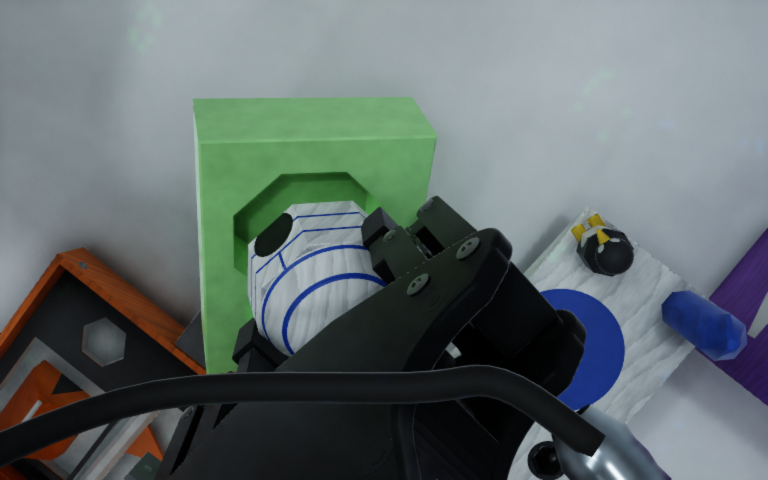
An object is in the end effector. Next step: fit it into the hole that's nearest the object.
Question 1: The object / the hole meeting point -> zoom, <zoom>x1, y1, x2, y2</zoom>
<zoom>170, 90, 450, 370</zoom>
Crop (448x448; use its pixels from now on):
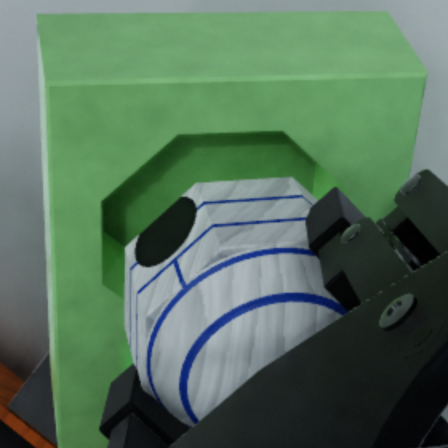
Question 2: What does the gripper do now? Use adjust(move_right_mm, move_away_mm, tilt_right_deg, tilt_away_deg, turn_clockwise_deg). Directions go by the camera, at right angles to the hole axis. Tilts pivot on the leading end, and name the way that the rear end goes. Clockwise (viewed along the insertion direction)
adjust(-0.2, -2.0, -3, 2, 0)
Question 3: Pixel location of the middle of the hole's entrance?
[224, 236]
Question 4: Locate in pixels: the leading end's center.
[237, 276]
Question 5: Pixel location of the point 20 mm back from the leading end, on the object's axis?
[266, 349]
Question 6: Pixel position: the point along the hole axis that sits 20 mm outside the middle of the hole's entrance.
[246, 309]
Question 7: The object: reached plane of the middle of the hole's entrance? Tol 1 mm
No
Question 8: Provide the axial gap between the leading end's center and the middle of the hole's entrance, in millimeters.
9.1 mm
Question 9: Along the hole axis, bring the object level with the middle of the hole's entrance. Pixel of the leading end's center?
[227, 244]
